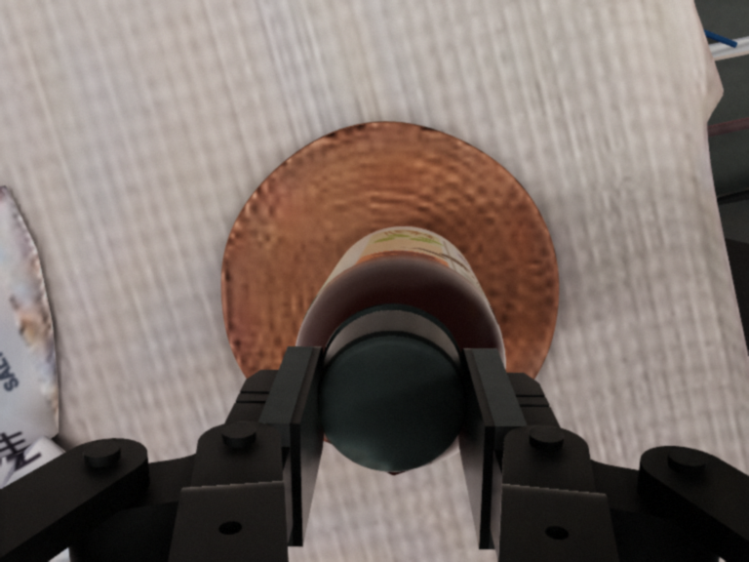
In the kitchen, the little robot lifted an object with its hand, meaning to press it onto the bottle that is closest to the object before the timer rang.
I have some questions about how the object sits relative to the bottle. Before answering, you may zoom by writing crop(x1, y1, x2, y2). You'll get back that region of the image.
crop(210, 142, 630, 562)
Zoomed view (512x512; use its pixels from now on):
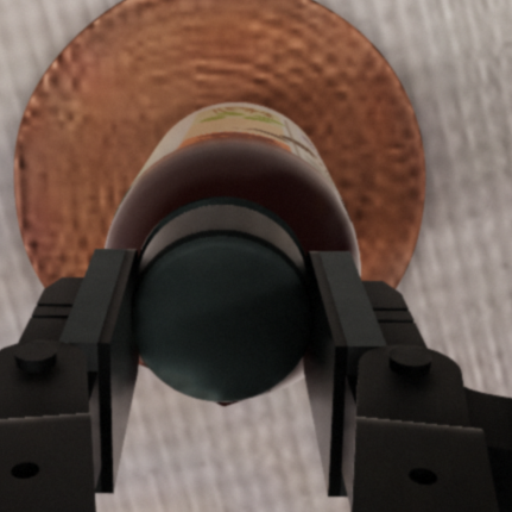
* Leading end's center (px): (222, 279)
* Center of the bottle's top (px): (226, 344)
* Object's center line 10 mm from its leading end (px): (221, 302)
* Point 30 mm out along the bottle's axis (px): (222, 408)
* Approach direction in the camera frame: [0.05, -0.14, 0.99]
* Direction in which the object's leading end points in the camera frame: [0.03, -0.26, 0.97]
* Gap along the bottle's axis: 9.4 mm
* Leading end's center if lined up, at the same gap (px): (225, 361)
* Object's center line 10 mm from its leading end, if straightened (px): (220, 295)
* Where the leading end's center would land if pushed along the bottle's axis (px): (223, 265)
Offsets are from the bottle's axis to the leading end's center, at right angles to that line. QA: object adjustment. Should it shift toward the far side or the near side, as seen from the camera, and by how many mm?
Far side, 14.6 mm
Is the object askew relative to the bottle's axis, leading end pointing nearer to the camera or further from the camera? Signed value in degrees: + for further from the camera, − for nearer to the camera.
-6
